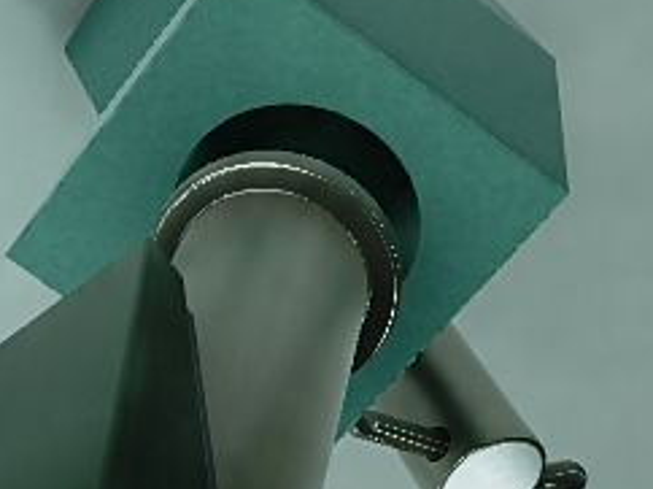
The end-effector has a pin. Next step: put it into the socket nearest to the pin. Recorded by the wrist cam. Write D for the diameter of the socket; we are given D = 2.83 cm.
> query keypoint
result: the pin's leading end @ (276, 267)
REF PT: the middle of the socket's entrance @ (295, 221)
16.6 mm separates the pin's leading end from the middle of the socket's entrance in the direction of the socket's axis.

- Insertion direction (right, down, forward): [0.14, -0.37, 0.92]
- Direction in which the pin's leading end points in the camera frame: [0.16, -0.35, 0.92]
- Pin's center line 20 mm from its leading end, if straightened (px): (245, 367)
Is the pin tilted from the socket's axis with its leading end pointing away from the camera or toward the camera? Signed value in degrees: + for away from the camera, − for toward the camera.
1.0
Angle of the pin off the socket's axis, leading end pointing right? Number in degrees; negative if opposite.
1.7
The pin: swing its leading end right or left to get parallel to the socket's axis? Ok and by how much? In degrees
1.7° left
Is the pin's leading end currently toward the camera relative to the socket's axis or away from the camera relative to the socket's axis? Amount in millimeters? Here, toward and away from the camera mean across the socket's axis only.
2.6 mm toward
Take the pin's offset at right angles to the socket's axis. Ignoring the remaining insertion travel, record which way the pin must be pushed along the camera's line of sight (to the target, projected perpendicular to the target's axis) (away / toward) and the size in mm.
Away, 2.6 mm
